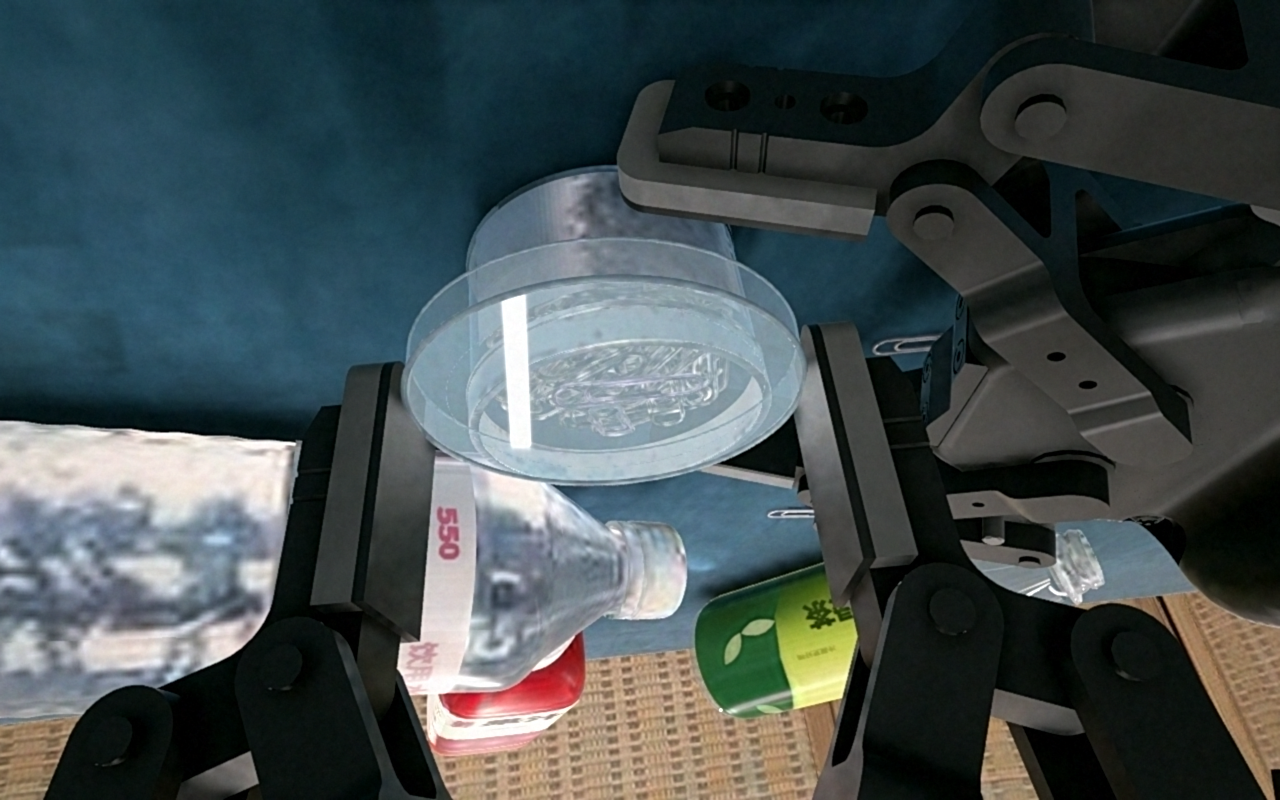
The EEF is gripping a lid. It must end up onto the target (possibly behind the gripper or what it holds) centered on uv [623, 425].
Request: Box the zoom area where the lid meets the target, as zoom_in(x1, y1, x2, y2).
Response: zoom_in(160, 0, 880, 720)
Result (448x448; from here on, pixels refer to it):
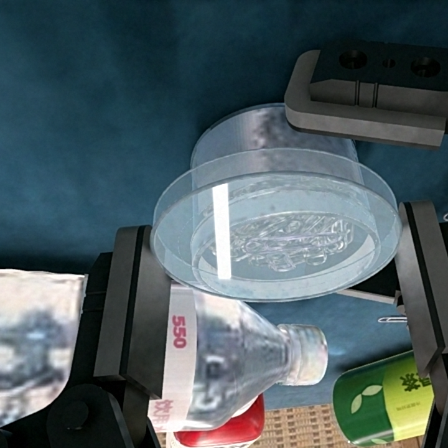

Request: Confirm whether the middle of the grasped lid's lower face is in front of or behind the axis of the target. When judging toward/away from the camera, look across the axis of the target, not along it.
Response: In front

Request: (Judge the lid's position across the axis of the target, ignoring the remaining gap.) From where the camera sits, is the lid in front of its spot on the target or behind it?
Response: in front

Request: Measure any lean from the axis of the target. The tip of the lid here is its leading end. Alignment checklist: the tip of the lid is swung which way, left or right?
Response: right

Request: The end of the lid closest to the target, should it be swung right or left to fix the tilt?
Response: It should be swung left.

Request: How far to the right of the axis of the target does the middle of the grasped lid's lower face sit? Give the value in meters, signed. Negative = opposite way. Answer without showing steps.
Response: -0.0016

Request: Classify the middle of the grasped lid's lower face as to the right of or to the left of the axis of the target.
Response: Left

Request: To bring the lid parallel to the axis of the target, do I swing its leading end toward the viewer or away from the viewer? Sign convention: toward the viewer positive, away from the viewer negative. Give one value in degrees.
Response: 1

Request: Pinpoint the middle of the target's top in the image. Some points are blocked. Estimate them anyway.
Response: [288, 264]

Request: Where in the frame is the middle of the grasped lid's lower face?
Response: [277, 228]

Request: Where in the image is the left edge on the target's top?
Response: [193, 277]

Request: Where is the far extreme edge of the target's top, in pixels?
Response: [292, 301]

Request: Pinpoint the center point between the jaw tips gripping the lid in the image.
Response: [278, 238]

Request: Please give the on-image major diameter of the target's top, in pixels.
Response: 189

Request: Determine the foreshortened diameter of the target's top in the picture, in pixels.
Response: 89

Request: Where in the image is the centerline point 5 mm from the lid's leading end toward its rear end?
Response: [278, 245]

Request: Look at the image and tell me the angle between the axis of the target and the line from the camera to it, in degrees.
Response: 63

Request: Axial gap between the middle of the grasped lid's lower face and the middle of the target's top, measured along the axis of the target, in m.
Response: 0.0020 m

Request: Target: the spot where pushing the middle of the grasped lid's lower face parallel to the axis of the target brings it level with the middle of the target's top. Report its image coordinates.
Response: [276, 222]
